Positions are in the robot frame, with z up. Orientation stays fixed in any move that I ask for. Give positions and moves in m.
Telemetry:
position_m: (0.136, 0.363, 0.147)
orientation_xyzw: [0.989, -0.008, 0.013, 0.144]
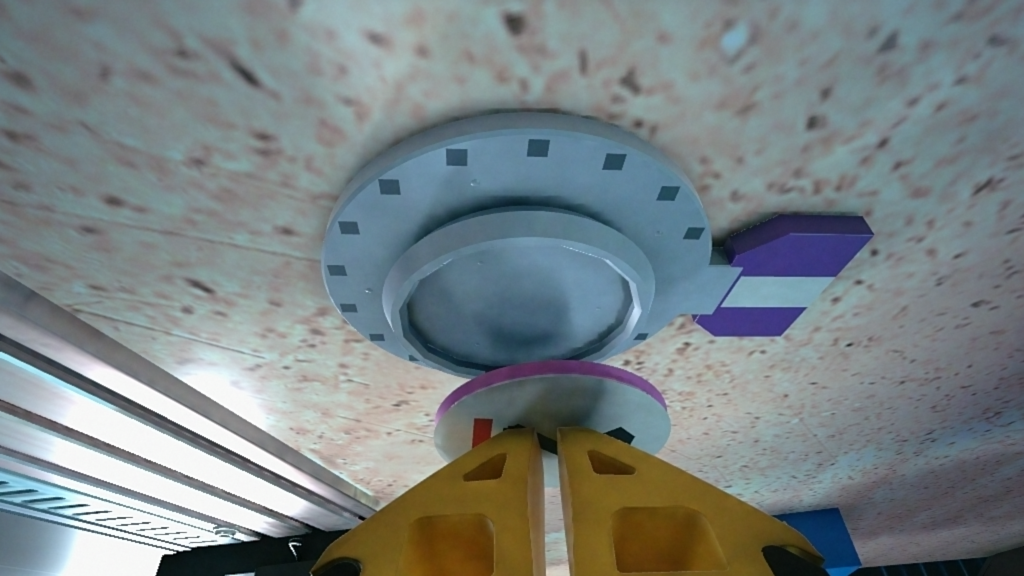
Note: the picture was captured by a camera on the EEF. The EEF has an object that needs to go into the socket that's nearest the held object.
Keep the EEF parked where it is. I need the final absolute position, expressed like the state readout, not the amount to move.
(0.136, 0.363, 0.147)

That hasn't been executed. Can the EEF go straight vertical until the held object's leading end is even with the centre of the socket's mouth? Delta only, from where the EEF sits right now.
(0.000, 0.000, -0.016)
